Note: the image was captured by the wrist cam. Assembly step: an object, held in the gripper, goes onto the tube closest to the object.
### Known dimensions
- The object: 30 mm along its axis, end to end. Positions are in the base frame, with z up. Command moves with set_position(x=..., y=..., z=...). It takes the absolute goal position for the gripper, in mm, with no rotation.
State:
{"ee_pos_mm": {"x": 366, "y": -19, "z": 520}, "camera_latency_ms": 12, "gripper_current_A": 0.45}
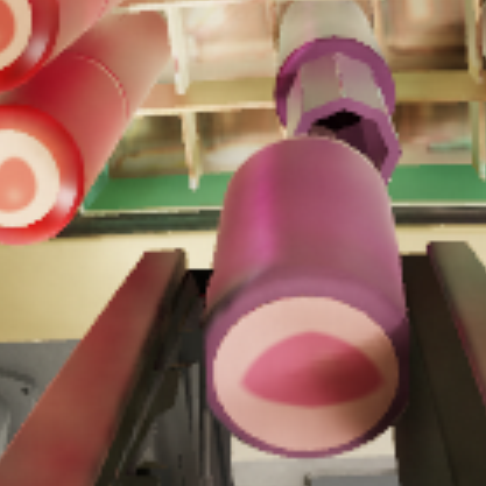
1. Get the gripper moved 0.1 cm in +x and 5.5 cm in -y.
set_position(x=367, y=-74, z=520)
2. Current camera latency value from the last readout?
12 ms
